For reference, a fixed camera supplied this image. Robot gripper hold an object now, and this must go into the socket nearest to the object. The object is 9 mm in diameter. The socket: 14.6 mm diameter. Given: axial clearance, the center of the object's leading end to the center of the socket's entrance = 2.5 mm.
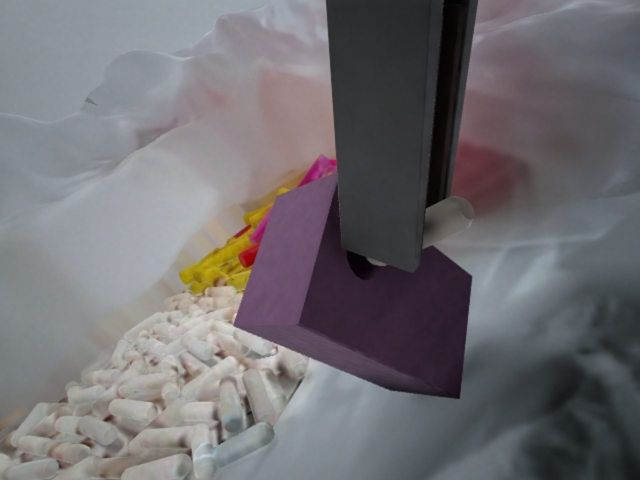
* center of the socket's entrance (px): (364, 254)
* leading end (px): (371, 253)
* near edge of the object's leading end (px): (362, 255)
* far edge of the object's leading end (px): (381, 251)
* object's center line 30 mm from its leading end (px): (457, 213)
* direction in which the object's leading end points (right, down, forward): [-0.56, 0.33, 0.76]
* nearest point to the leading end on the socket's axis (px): (371, 253)
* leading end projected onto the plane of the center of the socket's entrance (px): (365, 254)
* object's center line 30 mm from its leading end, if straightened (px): (469, 236)
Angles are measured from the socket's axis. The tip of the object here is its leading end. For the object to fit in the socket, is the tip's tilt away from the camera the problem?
Yes
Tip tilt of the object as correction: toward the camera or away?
As correction, the tip should be tilted 4.5° toward the camera.
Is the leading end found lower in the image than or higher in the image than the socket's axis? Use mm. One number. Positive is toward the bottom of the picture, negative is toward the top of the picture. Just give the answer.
0
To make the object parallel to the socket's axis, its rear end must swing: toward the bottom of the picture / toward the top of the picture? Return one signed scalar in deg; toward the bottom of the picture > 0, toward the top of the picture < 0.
10.7
